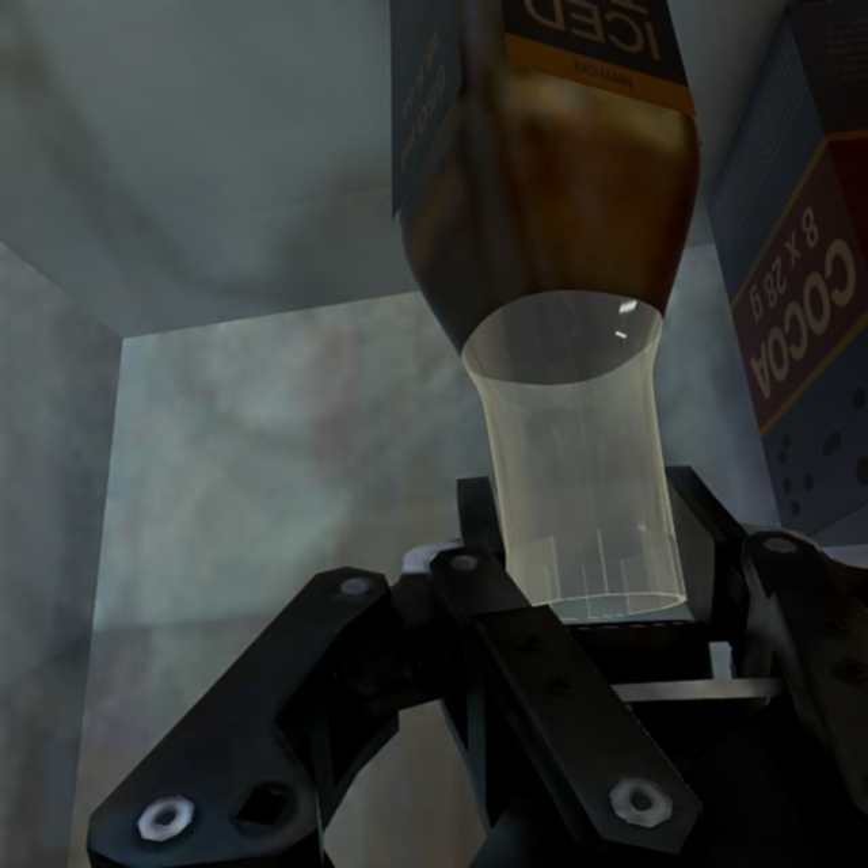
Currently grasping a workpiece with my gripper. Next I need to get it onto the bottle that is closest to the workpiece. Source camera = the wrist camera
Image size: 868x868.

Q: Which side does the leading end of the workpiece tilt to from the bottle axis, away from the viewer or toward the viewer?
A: Toward
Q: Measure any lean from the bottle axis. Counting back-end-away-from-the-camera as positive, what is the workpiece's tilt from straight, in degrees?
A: 8 degrees
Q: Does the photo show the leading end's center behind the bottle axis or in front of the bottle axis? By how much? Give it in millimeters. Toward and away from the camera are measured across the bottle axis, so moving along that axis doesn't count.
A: Can't tell exactly from this view: somewhere between 9 mm in front and 1 mm behind. A closer look or another angle would help.
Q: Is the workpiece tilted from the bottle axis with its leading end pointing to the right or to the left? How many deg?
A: Right, 2°
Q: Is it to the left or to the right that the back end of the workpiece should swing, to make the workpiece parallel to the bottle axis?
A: Right
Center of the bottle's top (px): [597, 608]
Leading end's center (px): [597, 624]
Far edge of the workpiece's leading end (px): [597, 621]
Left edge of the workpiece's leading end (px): [494, 628]
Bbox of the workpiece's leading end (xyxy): [495, 618, 705, 630]
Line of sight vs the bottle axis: 83°
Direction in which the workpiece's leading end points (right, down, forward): [-0.05, -0.97, 0.23]
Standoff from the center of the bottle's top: 3 mm
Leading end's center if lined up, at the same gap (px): [599, 625]
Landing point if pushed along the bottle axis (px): [595, 606]
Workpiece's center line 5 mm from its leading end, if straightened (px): [601, 650]
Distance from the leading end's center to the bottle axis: 2 mm
